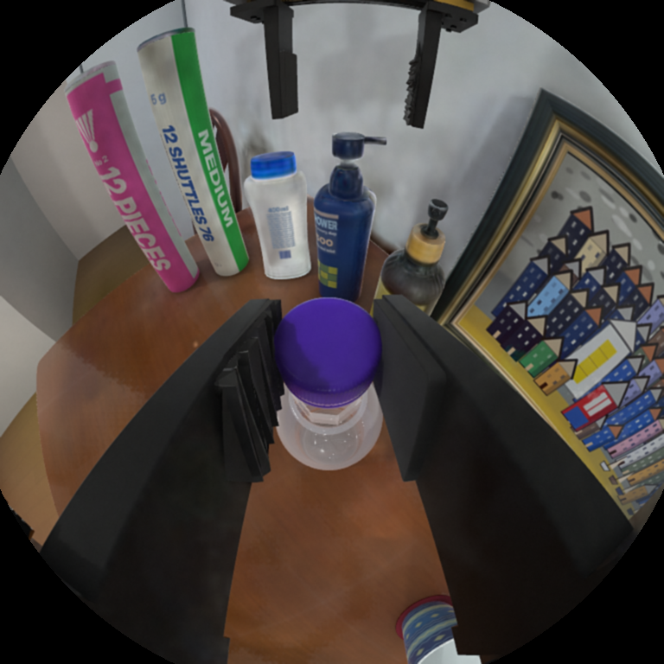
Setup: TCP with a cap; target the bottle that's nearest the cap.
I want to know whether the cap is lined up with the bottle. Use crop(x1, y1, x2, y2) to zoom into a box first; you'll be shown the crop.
crop(280, 300, 430, 450)
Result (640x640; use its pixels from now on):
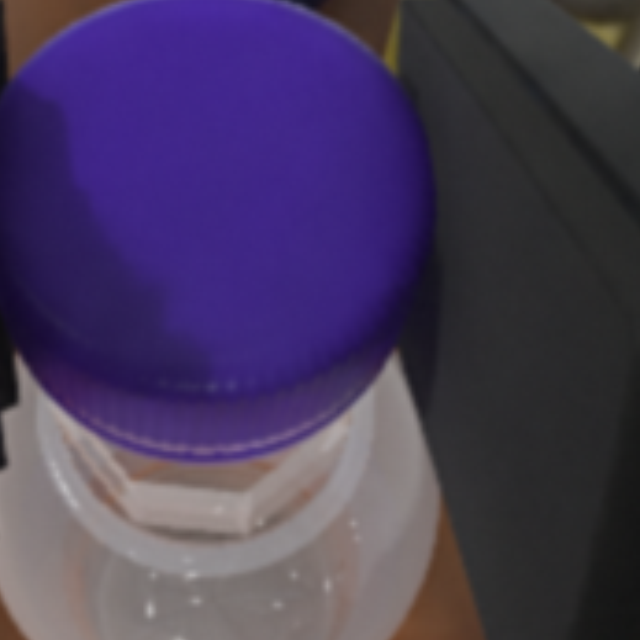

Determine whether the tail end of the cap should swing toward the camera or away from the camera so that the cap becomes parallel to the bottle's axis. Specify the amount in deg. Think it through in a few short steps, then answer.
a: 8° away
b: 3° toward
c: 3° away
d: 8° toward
Lower end at (205, 274)
10 mm back along its center line: (204, 212)
If it were straight, that would be at (204, 218)
The difference has a component of 6.5 px away from the camera
At about 13.6 px/mm, that's 6.5 / 13.6 = 0.5 mm
Its tail end leans asin(0.5 / 10) = 3° that way, so its lower end points toward the camera
Final answer: b

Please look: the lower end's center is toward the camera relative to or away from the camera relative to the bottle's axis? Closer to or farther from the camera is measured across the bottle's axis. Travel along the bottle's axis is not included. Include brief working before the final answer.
Lower end at (205, 274), bottle at (201, 359)
Gap along the axis ≈ 4.9 mm
Pushed straight on, it lands at (205, 298)
Its miss has a component of 60.9 px away from the camera
Scale that way ≈ 12.06 px/mm
Offset = 60.9 / 12.06 = 5.0 mm
Final answer: Away
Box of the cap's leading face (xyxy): [8, 108, 402, 468]
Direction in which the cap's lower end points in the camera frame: [-0.01, 0.53, 0.85]
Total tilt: 3°
